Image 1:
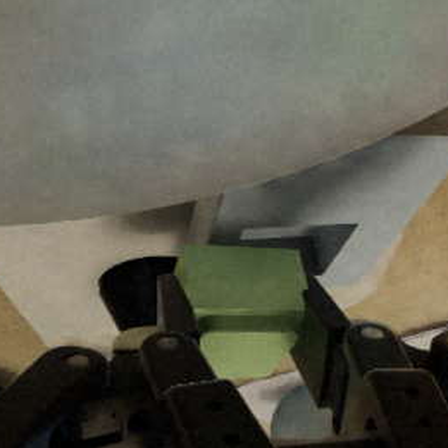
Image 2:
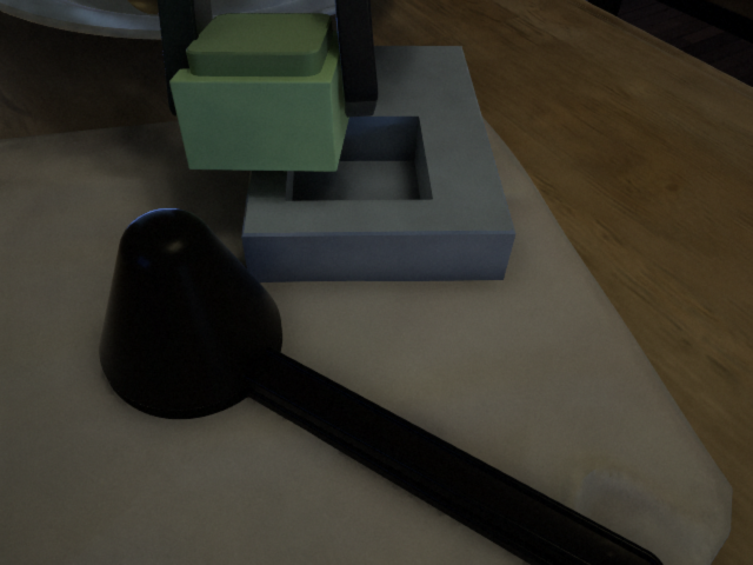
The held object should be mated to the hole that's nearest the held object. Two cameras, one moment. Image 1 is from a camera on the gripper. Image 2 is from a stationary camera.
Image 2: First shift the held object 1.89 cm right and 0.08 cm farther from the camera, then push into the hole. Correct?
Not yet. Tilt the held object's tail end 2.1 deg right and 9.6 deg closer to the camera, pivoting on its leading end. Turn it 6.8 deg counterclockwise, as seen from its tail end. Then make that move, and push it straight in.
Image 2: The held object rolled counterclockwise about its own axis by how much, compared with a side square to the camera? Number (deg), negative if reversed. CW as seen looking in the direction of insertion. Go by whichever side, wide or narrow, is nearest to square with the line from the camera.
-14.0
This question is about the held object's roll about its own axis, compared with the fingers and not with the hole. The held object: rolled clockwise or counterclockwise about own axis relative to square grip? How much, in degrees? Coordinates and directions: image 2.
clockwise, 8.4 deg
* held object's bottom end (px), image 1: (226, 280)
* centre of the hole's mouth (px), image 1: (287, 254)
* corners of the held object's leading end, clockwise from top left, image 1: (183, 243), (298, 249), (261, 311), (160, 309)
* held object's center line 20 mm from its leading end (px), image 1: (237, 344)
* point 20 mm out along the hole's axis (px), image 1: (301, 319)
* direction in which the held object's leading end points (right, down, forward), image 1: [-0.07, -0.82, 0.57]
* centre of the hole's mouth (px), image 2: (357, 155)
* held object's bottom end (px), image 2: (276, 137)
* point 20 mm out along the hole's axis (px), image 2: (358, 80)
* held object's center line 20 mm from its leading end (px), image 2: (265, 50)
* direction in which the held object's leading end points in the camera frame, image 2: [0.02, 0.78, 0.62]
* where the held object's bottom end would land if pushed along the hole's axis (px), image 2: (278, 159)
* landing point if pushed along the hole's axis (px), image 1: (223, 261)
